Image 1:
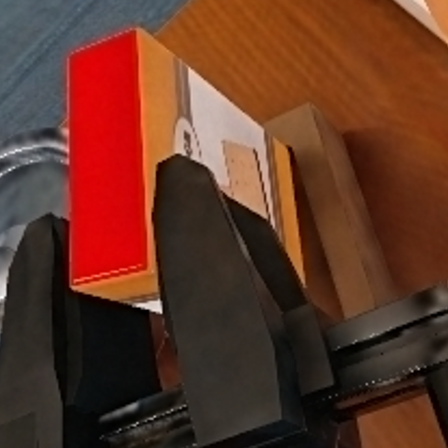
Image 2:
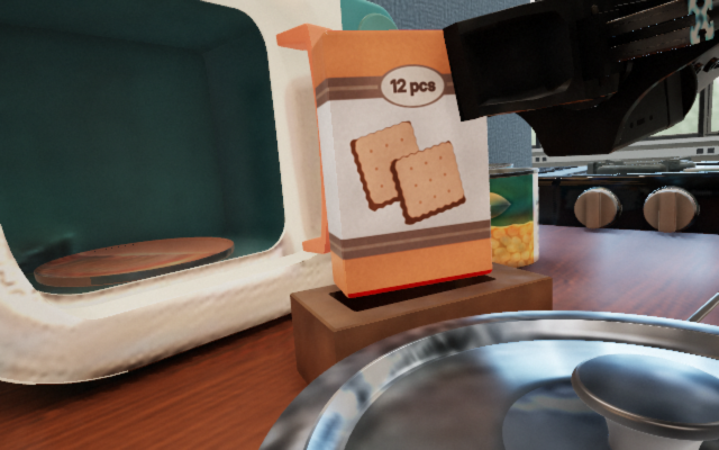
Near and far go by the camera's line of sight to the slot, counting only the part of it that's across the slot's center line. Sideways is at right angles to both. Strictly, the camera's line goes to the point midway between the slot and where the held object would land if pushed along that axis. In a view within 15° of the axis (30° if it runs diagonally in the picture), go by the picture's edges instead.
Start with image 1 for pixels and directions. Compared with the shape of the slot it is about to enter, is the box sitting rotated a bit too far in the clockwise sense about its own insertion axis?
Yes

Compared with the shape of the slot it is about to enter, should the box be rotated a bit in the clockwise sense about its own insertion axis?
No

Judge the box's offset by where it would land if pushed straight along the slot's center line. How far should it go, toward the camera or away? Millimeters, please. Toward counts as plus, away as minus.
+2 mm
